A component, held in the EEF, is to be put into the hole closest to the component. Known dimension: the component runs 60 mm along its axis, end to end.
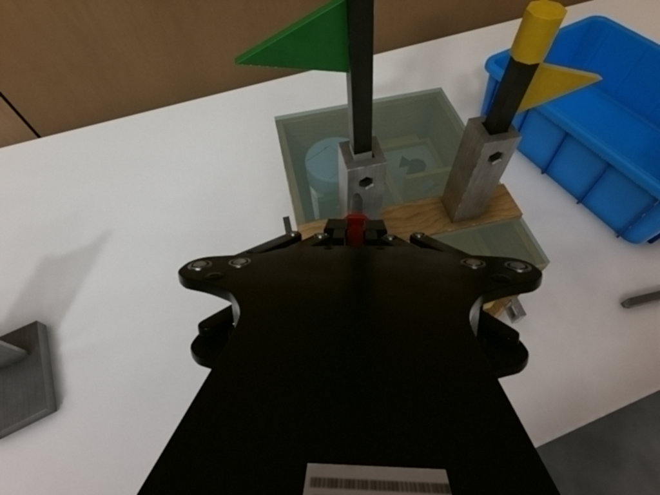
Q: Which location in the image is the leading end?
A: (357, 195)
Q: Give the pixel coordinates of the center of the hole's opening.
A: (366, 183)
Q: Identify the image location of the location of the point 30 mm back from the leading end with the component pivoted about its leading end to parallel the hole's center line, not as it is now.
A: (373, 243)
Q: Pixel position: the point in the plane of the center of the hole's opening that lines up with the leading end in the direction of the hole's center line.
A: (355, 189)
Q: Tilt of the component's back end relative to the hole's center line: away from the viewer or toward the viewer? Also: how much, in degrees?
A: Toward, 21°
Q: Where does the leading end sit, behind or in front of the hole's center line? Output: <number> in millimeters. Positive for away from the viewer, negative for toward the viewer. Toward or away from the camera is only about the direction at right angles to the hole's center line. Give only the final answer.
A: 2
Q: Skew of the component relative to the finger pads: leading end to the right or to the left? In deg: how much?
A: 0°
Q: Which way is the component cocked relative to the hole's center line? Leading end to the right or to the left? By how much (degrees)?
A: Right, 11°
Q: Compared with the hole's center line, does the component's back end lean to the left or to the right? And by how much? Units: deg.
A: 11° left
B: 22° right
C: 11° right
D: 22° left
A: A
